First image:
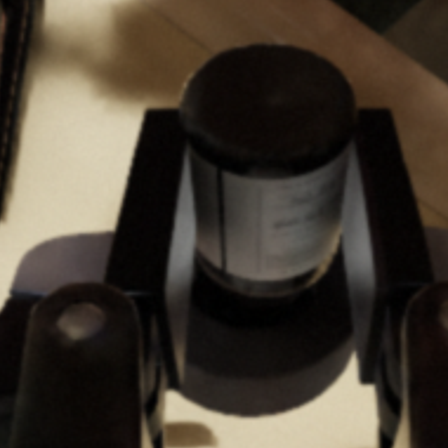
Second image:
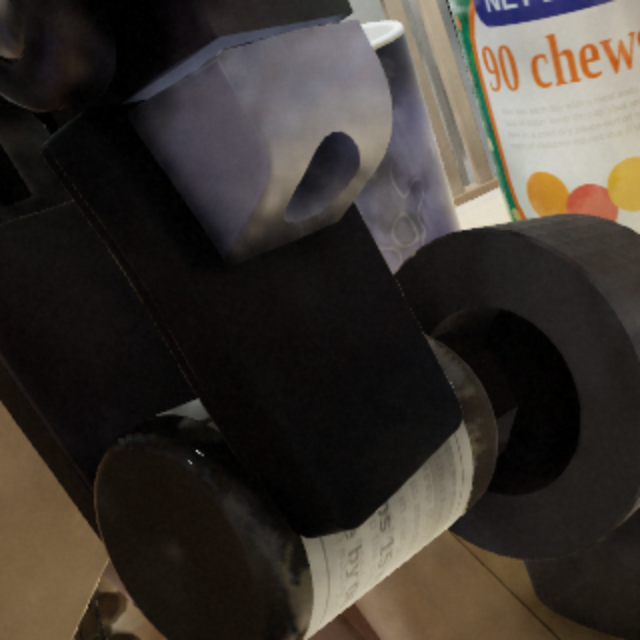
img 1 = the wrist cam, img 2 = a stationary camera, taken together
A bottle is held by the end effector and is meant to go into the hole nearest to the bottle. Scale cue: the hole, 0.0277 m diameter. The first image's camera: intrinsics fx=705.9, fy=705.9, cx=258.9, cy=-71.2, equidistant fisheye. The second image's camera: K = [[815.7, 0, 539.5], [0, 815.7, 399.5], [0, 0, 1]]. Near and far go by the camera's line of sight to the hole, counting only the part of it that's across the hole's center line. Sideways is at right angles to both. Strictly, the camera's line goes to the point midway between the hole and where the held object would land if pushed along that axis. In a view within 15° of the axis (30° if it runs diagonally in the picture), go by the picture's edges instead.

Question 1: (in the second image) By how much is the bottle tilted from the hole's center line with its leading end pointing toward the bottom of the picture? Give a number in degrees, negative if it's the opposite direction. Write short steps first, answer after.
Leading end at (458, 398)
30 mm back along its center line: (302, 489)
If it were straight, that would be at (295, 472)
The difference has a component of 17.7 px toward the bottom of the picture
At about 9.21 px/mm, that's 17.7 / 9.21 = 1.9 mm
Its rear end leans asin(1.9 / 30) = 4° that way, so its leading end points toward the top of the picture
Final answer: -4
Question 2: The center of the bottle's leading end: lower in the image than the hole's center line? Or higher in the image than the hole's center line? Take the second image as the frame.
higher
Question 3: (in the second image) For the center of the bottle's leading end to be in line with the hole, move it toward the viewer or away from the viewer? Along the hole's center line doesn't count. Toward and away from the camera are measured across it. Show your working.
The second image: leading end at (458, 398), hole at (493, 403)
The first image: leading end at (263, 267), hole at (250, 266)
Let g be the gap along the axis, d the offset away from the second image's camera, and s the offset downward in the second image
s ≈ -2.7 mm
In the second image it looks 4.0 mm out along the axis: 0.62 g + 0.79 d + 0.02 s = 4.0
In the first image it looks 2.6 mm across the axis (right is positive): 0.99 d - 0.15 s = 2.6
Solving: g = 3.7 mm, d = 2.2 mm
Final answer: toward
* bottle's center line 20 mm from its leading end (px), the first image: (265, 204)
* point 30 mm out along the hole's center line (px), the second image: (343, 477)
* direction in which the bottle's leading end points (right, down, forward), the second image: [0.49, -0.33, 0.81]
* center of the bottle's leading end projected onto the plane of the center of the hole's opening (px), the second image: (474, 391)
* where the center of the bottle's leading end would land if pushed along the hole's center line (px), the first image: (263, 276)
